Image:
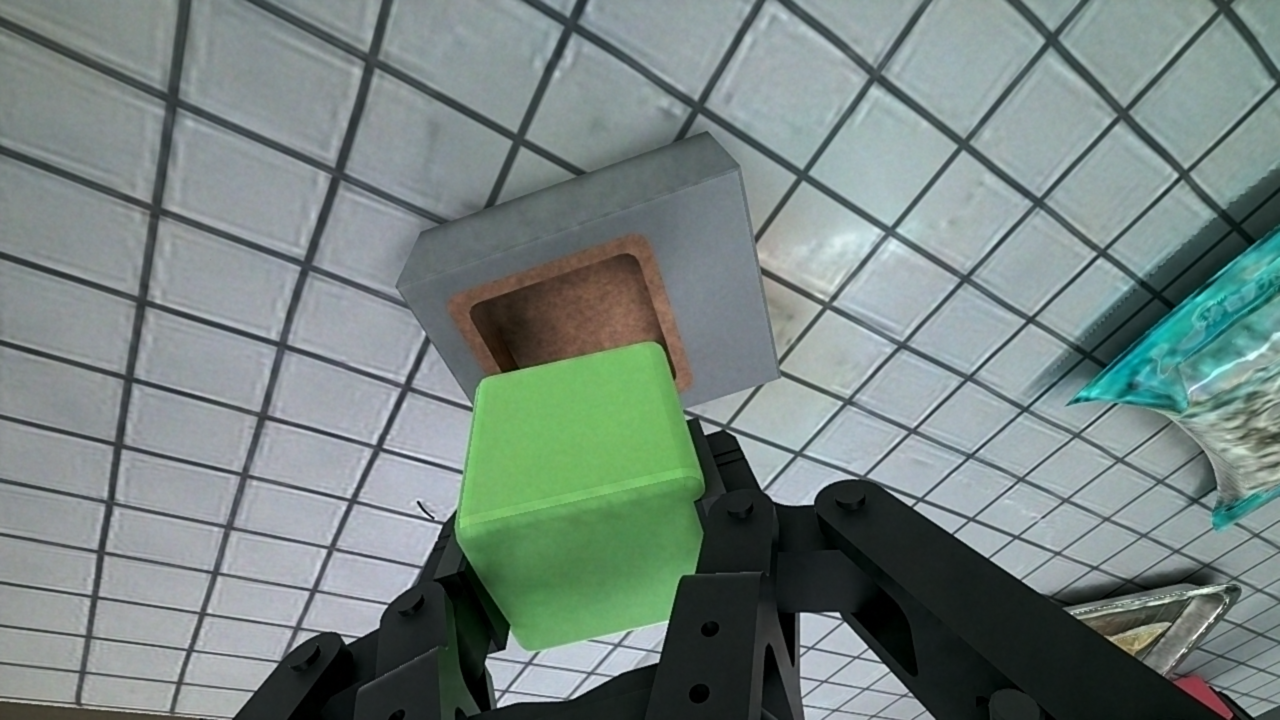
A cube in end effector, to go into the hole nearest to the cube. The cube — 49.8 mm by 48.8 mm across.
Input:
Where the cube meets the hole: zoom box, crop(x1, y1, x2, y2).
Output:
crop(270, 130, 780, 640)
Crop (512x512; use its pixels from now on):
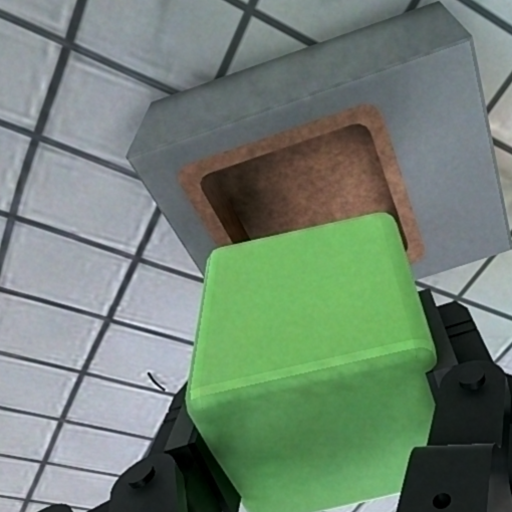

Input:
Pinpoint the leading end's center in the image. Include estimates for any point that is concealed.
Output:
(319, 293)

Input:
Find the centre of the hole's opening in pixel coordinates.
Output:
(311, 218)

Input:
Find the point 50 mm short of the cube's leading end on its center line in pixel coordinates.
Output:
(333, 447)

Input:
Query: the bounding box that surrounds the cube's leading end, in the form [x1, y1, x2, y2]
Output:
[208, 207, 412, 365]

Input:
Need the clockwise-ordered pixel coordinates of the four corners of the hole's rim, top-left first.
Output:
(194, 178), (366, 119), (411, 252), (265, 300)

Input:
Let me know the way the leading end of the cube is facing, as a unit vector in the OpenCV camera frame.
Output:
[-0.14, -0.57, 0.81]

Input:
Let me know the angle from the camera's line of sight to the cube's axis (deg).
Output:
41°

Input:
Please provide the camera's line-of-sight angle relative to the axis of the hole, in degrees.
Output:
34°

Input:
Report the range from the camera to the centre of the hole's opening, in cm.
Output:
18.9 cm

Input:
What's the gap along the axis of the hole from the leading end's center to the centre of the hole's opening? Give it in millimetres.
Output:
34.8 mm

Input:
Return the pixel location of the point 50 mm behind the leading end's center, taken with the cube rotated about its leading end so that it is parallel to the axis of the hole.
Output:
(332, 448)

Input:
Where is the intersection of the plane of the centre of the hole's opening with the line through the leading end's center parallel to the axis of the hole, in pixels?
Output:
(313, 224)

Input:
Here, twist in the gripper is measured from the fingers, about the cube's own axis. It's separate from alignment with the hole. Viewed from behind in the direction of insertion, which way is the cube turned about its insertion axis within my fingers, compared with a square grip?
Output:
Clockwise

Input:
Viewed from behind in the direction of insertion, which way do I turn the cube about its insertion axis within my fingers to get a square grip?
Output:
Anticlockwise

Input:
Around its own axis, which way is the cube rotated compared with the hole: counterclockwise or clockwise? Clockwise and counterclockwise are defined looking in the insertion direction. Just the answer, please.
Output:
Clockwise

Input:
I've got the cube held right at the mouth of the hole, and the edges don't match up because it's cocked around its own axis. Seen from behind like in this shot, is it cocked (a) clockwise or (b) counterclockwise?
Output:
a

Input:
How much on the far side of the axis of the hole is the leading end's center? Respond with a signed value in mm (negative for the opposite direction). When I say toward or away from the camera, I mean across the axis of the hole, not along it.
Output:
2.5

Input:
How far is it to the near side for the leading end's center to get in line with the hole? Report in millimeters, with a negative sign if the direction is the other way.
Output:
2.5

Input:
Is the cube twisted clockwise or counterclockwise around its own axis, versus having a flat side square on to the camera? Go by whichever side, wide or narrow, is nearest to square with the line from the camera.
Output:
Counterclockwise

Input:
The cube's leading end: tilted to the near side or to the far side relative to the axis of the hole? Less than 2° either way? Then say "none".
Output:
none
